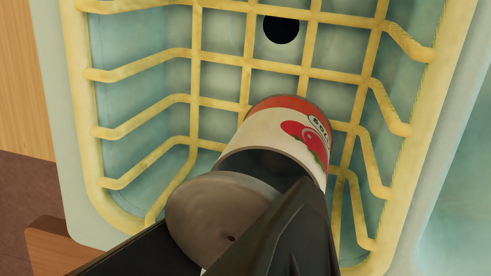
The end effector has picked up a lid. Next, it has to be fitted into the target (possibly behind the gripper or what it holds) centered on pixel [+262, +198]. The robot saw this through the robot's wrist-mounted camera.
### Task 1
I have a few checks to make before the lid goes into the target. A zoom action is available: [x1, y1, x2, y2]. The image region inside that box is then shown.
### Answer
[110, 16, 370, 276]
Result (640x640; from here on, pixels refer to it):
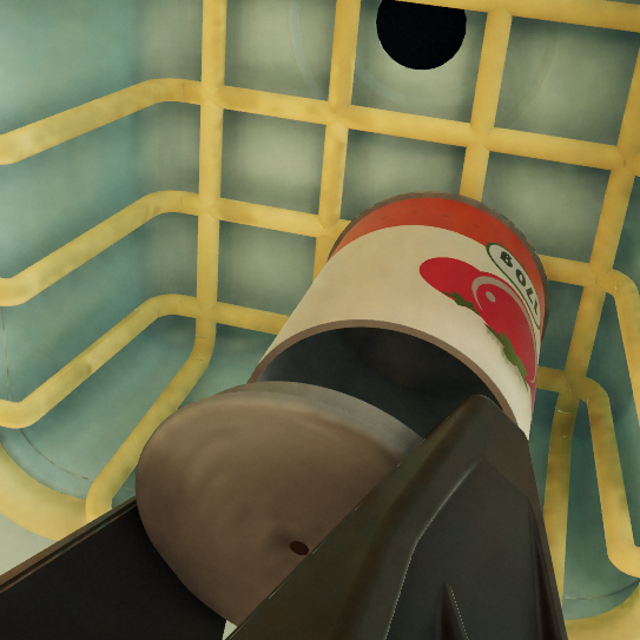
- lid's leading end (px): (319,505)
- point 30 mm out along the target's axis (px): (324,587)
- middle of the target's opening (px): (376,450)
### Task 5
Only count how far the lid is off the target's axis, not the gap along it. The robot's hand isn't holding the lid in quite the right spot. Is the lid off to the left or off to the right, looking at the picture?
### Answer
It's off to the left.
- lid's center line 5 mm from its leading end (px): (306,534)
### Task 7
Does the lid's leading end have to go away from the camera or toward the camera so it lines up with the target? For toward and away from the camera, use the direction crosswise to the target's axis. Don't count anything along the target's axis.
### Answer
away
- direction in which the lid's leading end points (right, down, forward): [0.31, -0.55, 0.78]
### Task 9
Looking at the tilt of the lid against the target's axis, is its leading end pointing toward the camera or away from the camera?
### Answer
toward
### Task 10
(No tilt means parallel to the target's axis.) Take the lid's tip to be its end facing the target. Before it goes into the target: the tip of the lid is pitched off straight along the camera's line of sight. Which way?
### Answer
Toward the lens
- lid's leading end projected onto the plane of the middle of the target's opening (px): (356,418)
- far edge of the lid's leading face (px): (286,593)
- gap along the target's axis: 21 mm
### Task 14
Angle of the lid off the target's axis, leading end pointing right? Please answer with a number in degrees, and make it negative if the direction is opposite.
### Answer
1.2
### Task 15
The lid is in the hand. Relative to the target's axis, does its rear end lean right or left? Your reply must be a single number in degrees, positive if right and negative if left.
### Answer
-1.2
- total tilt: 9.5°
